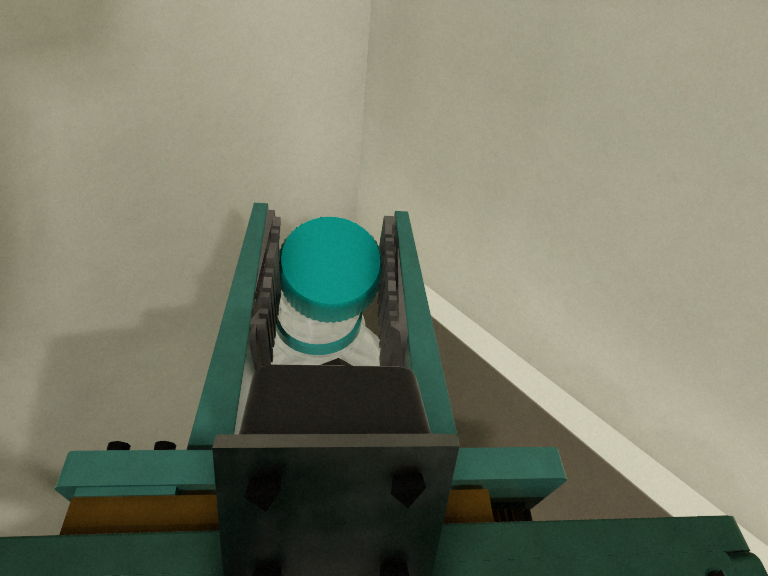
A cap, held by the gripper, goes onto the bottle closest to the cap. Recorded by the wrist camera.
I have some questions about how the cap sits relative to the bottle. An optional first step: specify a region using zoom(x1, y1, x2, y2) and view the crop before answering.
zoom(210, 150, 400, 340)
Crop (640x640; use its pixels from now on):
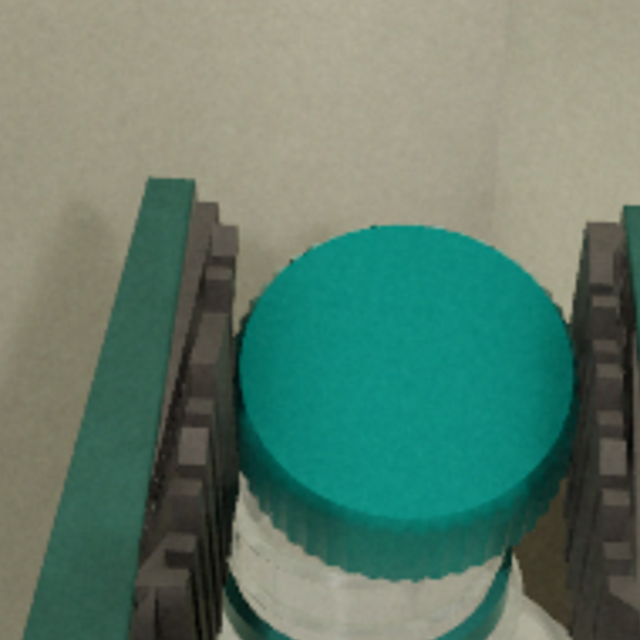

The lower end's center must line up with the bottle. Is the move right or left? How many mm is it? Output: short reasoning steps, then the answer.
Lower end at (405, 424), bottle at (366, 471)
Gap along the axis ≈ 6.4 mm
Pushed straight on, it lands at (404, 471)
Its miss has a component of 37.6 px right
Scale that way ≈ 10.33 px/mm
Offset = 37.6 / 10.33 = 3.6 mm
Answer: Left, 3.6 mm

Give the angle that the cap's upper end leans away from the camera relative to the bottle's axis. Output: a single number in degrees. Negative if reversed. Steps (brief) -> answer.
If it were straight, the cap would be seen about 45° from end-on
It's seen about 26° from end-on
Its upper end leans 45 - 26 = 19° toward the camera, so its lower end points away from the camera
Answer: -19

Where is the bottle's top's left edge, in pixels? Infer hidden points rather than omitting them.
(218, 470)

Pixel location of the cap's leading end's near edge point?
(403, 583)

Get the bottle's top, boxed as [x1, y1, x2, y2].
[220, 375, 508, 583]

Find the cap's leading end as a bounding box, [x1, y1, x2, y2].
[234, 280, 572, 582]

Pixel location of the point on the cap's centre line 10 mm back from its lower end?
(408, 376)

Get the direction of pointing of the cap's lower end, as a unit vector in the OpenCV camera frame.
[-0.13, 0.41, 0.90]

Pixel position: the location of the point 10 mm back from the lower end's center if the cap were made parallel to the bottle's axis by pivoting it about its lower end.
(406, 346)
